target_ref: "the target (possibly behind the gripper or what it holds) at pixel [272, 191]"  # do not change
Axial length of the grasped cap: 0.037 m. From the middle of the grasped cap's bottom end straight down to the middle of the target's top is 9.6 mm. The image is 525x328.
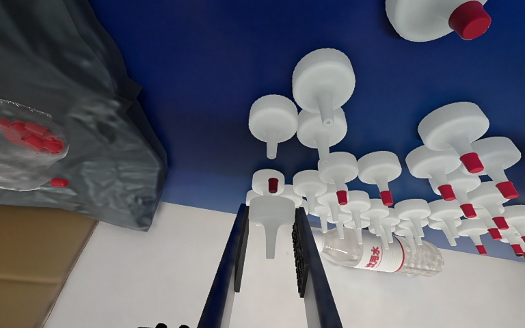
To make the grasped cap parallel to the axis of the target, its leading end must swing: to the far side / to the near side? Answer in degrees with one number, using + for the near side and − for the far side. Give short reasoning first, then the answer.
If it were straight, the grasped cap would be seen about 66° from end-on
It's seen about 72° from end-on
Its rear end leans 72 - 66 = 6° to the far side, so its leading end points to the near side
Answer: -6
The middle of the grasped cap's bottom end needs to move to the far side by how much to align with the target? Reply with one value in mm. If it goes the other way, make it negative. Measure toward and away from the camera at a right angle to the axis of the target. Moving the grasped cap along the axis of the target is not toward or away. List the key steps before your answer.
Leading end at (272, 203), target at (272, 191)
Gap along the axis ≈ 9.6 mm
Pushed straight on, it lands at (272, 191)
Its miss has a component of 0.1 px to the near side
Scale that way ≈ 0.6 px/mm
Offset = 0.1 / 0.6 = 0.2 mm
Answer: 0.2
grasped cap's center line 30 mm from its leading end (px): (270, 246)
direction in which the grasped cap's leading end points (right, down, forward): [0.06, -0.87, 0.48]
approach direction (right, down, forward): [0.07, -0.82, 0.56]
